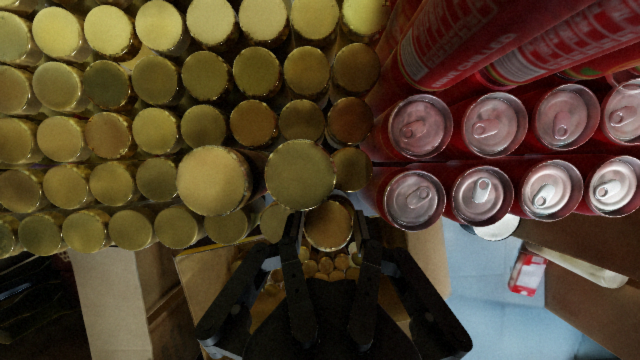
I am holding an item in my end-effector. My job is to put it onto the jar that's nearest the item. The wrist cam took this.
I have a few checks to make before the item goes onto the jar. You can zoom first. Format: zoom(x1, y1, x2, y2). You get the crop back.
zoom(280, 170, 390, 280)
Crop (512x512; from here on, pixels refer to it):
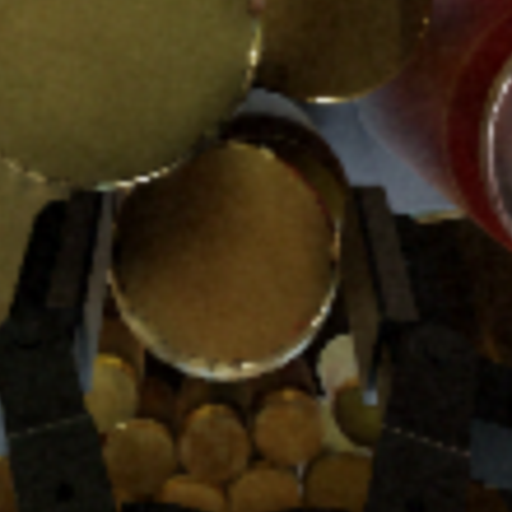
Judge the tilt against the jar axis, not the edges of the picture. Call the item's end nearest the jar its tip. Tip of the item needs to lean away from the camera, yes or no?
No
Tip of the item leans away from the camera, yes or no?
Yes
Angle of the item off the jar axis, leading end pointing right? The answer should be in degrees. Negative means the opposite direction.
-6
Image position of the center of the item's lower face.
(223, 258)
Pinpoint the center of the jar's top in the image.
(264, 234)
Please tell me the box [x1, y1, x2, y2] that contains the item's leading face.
[109, 149, 336, 379]
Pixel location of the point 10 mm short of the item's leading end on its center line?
(224, 249)
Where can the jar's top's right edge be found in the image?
(353, 216)
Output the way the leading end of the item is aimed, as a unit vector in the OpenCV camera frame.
[0.00, 0.42, 0.91]
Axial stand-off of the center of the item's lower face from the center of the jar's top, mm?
Unclear from this far: probably 6 to 28 mm. A closer look would help.
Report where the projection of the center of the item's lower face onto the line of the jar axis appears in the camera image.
(269, 252)
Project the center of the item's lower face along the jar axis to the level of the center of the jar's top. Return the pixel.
(220, 239)
